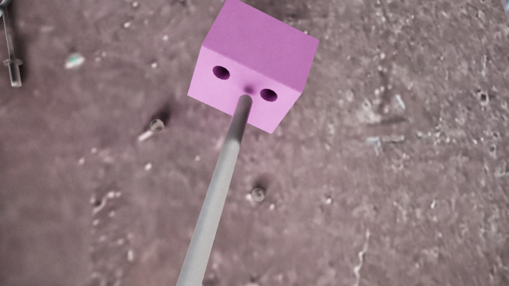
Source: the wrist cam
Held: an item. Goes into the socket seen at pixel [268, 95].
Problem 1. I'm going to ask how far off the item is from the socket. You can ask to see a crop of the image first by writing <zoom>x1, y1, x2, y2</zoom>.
<zoom>180, 50, 310, 180</zoom>
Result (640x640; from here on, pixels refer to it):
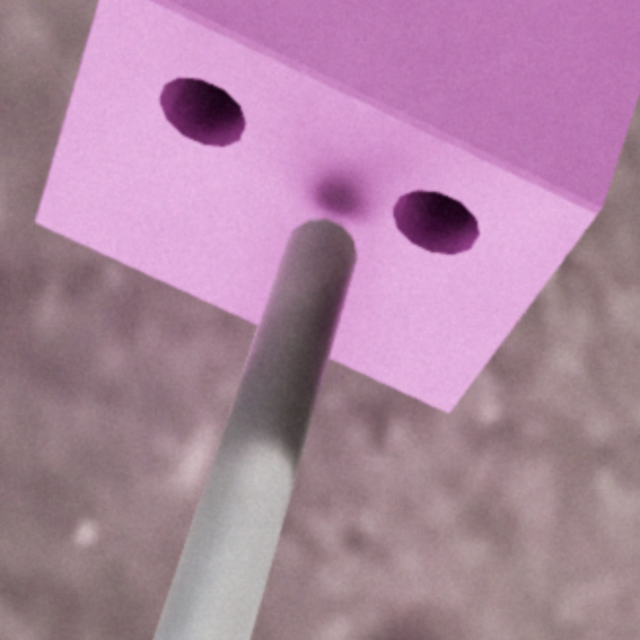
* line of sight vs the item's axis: 42°
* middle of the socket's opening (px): [435, 223]

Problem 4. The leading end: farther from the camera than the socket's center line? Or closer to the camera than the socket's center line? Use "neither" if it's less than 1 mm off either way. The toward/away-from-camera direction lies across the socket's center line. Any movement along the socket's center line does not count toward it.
farther
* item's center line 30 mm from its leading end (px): [230, 549]
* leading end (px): [325, 237]
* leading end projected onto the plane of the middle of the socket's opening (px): [339, 203]

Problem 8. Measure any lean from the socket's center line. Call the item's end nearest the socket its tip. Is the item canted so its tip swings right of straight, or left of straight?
Left

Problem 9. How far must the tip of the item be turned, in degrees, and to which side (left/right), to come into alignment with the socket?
4 degrees, right
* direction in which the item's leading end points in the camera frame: [0.18, -0.72, 0.67]

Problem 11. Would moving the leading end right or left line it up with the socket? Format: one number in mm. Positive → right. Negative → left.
7

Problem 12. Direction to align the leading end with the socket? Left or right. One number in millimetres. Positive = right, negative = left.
7
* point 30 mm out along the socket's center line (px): [303, 566]

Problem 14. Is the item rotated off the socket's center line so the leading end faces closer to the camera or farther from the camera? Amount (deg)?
farther, 11°

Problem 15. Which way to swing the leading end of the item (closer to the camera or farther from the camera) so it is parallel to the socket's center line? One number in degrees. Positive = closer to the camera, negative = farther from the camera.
11
